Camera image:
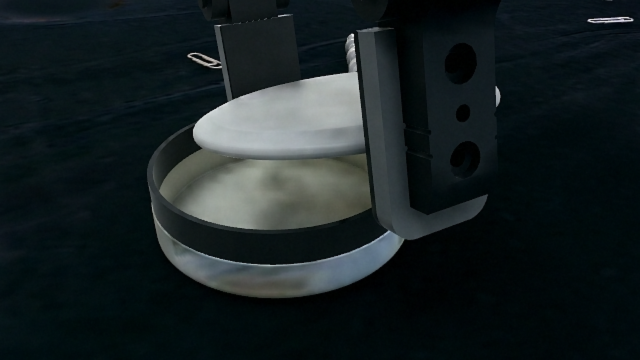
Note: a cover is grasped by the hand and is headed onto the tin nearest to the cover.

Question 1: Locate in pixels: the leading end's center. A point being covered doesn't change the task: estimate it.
(343, 112)
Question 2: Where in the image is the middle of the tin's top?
(281, 156)
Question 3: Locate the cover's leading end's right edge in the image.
(492, 92)
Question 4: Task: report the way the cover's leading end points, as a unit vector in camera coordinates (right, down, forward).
[0.14, 0.93, 0.33]
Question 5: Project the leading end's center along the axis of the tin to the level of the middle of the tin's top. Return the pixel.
(343, 176)
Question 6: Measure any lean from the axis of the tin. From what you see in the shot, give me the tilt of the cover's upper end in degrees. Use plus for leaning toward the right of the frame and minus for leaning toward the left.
-7°
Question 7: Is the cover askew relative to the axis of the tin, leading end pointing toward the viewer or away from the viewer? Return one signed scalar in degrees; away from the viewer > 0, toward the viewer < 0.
-12
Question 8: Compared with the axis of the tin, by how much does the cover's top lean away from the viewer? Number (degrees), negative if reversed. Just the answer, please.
12
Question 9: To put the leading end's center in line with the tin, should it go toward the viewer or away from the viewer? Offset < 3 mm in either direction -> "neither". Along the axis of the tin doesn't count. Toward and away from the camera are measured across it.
Away
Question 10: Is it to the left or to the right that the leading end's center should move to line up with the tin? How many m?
Left, 0.0166 m
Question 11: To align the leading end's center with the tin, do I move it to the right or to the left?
Left
